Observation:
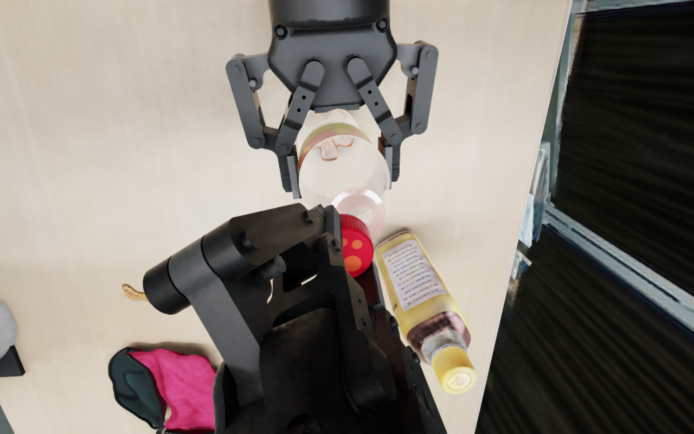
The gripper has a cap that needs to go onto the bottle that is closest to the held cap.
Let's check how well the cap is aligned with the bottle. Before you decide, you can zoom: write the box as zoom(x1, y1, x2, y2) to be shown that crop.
zoom(260, 170, 420, 330)
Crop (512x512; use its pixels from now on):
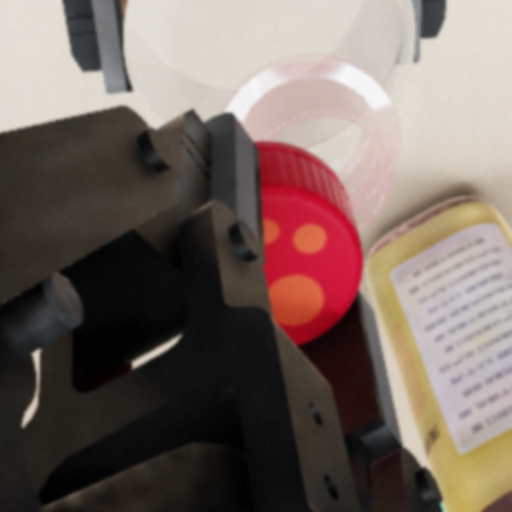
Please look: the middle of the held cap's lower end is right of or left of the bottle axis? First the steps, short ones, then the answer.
Leading end at (261, 224), bottle at (321, 180)
Gap along the axis ≈ 6.2 mm
Pushed straight on, it lands at (257, 207)
Its miss has a component of 68.5 px left
Scale that way ≈ 6.06 px/mm
Offset = 68.5 / 6.06 = 11.3 mm
So: Left
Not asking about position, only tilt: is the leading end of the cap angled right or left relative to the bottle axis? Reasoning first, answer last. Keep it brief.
Leading end at (261, 224)
10 mm back along its center line: (265, 254)
If it were straight, that would be at (267, 254)
The difference has a component of 1.9 px left
At about 6.53 px/mm, that's 1.9 / 6.53 = 0.3 mm
Its back end leans asin(0.3 / 10) = 2° that way, so its leading end points right
So: Right
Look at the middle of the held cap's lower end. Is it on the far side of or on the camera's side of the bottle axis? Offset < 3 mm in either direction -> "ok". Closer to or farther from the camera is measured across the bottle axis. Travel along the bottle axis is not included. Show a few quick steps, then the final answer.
Leading end at (261, 224), bottle at (321, 180)
Gap along the axis ≈ 6.2 mm
Pushed straight on, it lands at (257, 207)
Its miss has a component of 9.4 px away from the camera
Scale that way ≈ 5.41 px/mm
Offset = 9.4 / 5.41 = 1.7 mm
So: ok
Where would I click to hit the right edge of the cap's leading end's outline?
(350, 201)
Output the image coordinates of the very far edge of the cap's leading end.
(282, 299)
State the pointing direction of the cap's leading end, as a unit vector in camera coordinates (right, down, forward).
[-0.08, -0.41, 0.91]
